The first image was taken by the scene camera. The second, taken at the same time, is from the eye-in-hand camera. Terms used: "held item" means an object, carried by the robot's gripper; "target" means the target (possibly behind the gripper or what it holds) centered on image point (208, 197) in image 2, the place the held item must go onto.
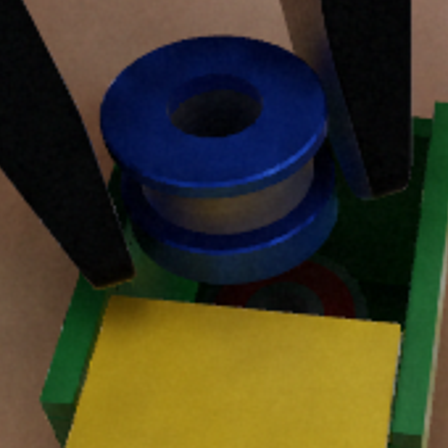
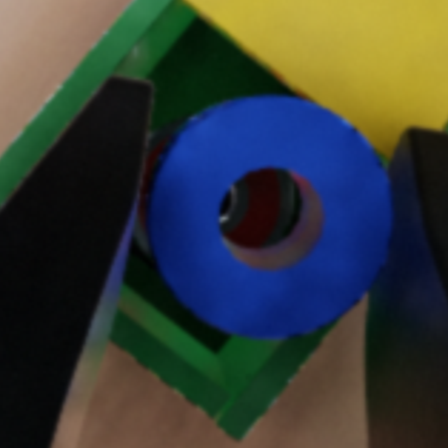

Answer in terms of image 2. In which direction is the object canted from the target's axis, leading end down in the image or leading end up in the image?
up
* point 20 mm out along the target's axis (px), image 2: [217, 195]
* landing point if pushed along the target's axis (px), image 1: [253, 321]
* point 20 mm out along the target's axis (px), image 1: [272, 207]
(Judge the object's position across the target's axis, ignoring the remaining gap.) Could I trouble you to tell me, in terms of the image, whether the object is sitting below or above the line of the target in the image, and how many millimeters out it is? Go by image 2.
Below, 0.8 mm
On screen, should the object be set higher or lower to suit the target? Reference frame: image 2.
higher
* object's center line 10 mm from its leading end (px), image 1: [221, 136]
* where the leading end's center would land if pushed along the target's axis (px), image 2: [239, 204]
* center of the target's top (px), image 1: [284, 313]
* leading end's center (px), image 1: [236, 208]
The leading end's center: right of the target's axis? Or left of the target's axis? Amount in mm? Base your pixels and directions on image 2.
right, 3.4 mm
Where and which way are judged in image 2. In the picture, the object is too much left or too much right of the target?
Too much right
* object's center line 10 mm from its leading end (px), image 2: [266, 214]
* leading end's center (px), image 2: [255, 204]
